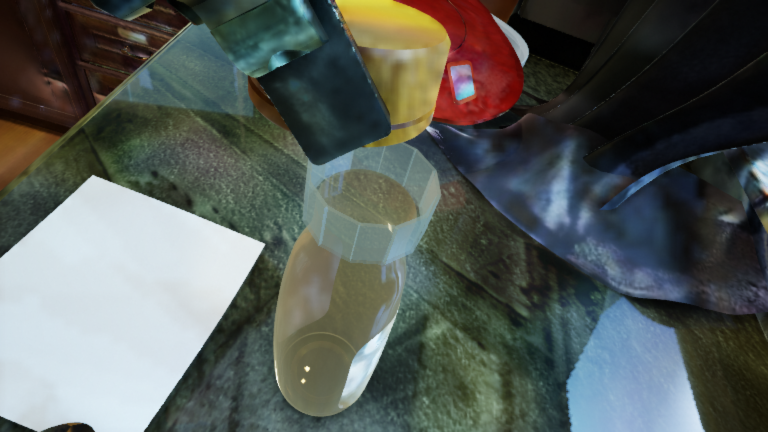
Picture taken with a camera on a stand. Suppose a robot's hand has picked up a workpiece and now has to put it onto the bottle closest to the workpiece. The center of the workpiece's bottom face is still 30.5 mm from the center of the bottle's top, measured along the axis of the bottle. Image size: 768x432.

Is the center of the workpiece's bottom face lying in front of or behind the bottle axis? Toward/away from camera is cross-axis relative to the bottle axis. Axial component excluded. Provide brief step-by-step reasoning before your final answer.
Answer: Bottom at (342, 99), bottle at (375, 175)
Gap along the axis ≈ 30.5 mm
Pushed straight on, it lands at (330, 174)
Its miss has a component of 9.0 px toward the viewer
Scale that way ≈ 2.0 px/mm
Offset = 9.0 / 2.0 = 4.5 mm
Answer: In front

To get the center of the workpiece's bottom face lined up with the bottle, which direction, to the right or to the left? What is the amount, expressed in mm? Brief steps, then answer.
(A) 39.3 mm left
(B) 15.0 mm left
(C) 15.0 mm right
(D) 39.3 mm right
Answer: Bottom at (342, 99), bottle at (375, 175)
Gap along the axis ≈ 30.5 mm
Pushed straight on, it lands at (330, 174)
Its miss has a component of 43.8 px to the left
Scale that way ≈ 2.92 px/mm
Offset = 43.8 / 2.92 = 15.0 mm
Answer: C

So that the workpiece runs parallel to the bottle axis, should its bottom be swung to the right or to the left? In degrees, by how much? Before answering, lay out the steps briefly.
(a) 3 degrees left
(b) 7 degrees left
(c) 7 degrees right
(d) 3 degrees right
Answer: Bottom at (342, 99)
20 mm back along its center line: (351, 27)
If it were straight, that would be at (353, 33)
The difference has a component of 3.9 px to the left
At about 3.93 px/mm, that's 3.9 / 3.93 = 1.0 mm
Its top leans asin(1.0 / 20) = 3° that way, so its bottom points to the right
Answer: a

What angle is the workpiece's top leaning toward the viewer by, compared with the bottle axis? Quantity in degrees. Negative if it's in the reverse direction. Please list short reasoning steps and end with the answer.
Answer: Bottom at (342, 99)
20 mm back along its center line: (351, 27)
If it were straight, that would be at (353, 33)
The difference has a component of 6.1 px away from the viewer
At about 1.85 px/mm, that's 6.1 / 1.85 = 3.3 mm
Its top leans asin(3.3 / 20) = 9° that way, so its bottom points toward the viewer
Answer: -9

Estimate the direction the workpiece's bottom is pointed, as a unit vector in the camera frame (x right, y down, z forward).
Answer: [-0.17, 0.77, 0.62]
